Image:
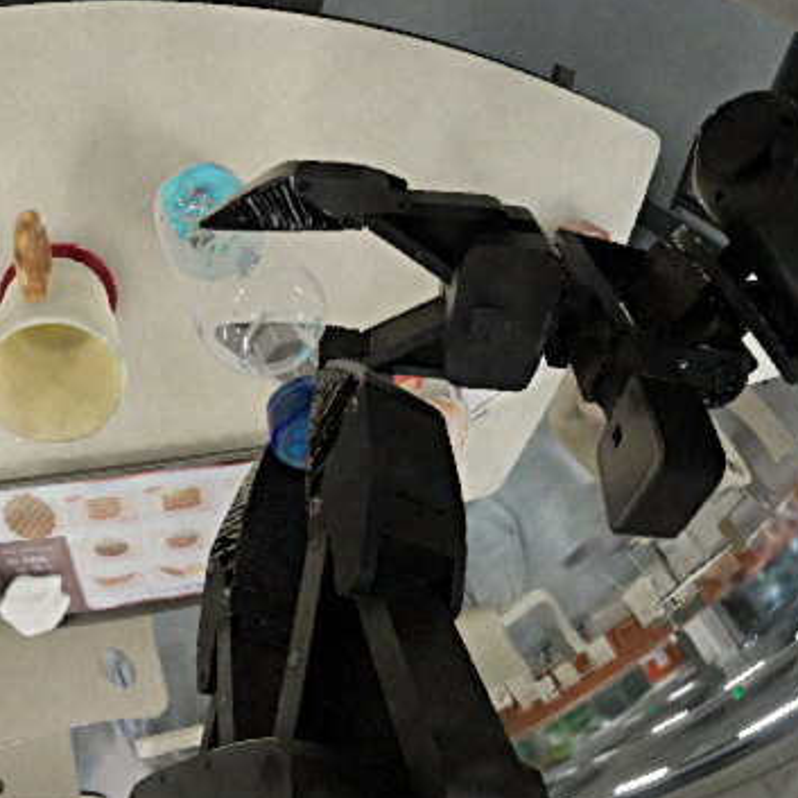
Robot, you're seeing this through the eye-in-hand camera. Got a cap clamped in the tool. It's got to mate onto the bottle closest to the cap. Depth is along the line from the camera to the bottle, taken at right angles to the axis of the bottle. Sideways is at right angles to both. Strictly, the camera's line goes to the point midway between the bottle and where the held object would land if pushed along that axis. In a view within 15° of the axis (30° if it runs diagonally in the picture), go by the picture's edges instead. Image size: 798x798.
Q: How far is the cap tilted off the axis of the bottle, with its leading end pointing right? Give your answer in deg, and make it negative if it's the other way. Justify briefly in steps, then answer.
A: Leading end at [309, 407]
10 mm back along its center line: [313, 428]
If it were straight, that would be at [320, 426]
The difference has a component of 6.3 px left
At about 2.94 px/mm, that's 6.3 / 2.94 = 2.1 mm
Its rear end leans asin(2.1 / 10) = 12° that way, so its leading end points right
Final answer: +12

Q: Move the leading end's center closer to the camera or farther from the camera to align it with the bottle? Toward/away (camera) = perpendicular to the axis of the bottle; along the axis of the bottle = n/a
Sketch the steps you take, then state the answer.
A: Leading end at [309, 407], bottle at [291, 363]
Gap along the axis ≈ 29.1 mm
Pushed straight on, it lands at [283, 361]
Its miss has a component of 6.4 px closer to the camera
Scale that way ≈ 1.91 px/mm
Offset = 6.4 / 1.91 = 3.4 mm
Final answer: Farther
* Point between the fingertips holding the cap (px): [311, 402]
